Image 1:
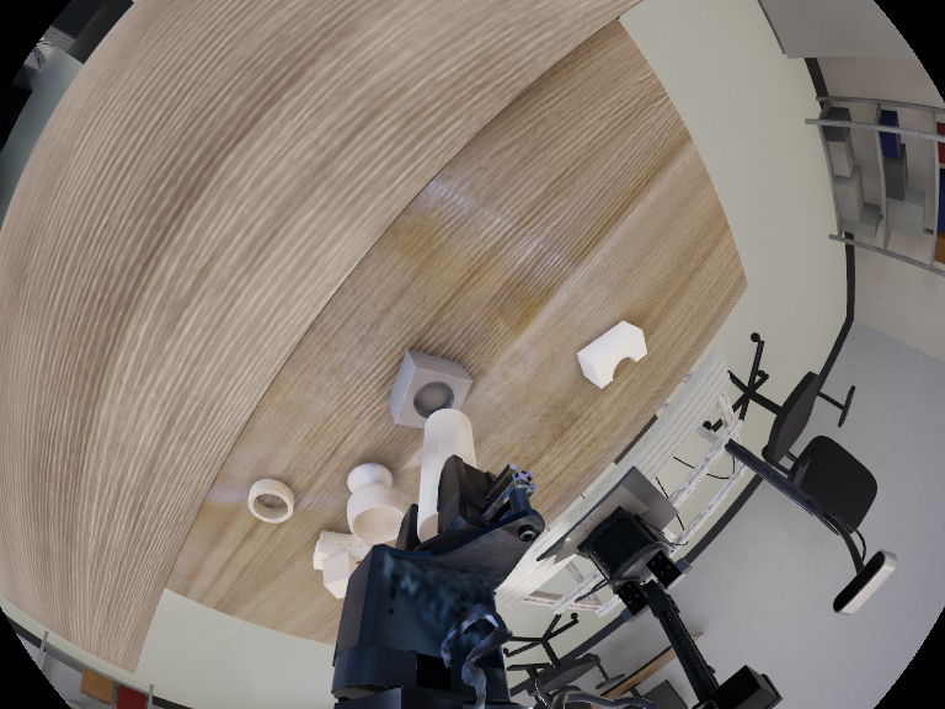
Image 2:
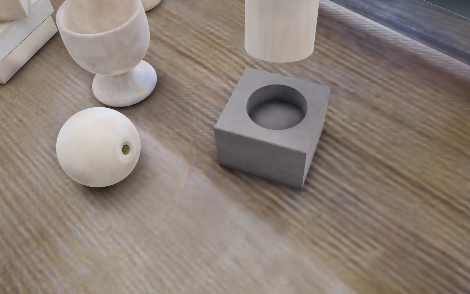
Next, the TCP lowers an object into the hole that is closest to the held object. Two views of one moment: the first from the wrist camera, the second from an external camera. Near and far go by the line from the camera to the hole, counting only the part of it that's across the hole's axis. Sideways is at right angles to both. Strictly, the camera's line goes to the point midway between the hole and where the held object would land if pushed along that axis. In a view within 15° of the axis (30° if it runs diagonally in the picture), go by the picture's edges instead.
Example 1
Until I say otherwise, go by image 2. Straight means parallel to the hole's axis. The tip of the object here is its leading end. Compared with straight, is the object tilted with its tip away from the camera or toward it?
It's tilted with its tip toward the camera.
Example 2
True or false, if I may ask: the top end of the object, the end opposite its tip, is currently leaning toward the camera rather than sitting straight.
False
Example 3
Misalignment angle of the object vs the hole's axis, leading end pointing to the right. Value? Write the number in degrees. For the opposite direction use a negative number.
-1.7
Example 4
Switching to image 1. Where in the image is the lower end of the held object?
(448, 428)
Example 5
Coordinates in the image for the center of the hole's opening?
(434, 400)
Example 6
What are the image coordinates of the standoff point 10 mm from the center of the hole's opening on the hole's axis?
(437, 407)
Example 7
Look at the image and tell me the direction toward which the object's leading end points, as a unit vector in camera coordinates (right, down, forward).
[-0.07, -0.33, 0.94]
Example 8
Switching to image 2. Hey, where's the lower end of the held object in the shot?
(278, 47)
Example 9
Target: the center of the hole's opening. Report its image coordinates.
(276, 106)
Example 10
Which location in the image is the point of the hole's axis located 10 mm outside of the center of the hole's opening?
(277, 92)
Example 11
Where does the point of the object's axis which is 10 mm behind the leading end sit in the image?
(280, 24)
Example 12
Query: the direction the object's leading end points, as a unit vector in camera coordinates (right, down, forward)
[0.00, 0.79, 0.62]
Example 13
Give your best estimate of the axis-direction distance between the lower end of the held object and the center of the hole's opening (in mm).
38.3 mm
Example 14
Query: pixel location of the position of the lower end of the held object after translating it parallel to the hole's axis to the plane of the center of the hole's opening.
(276, 105)
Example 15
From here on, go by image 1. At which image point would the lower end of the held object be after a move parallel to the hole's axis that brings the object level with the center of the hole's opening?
(433, 400)
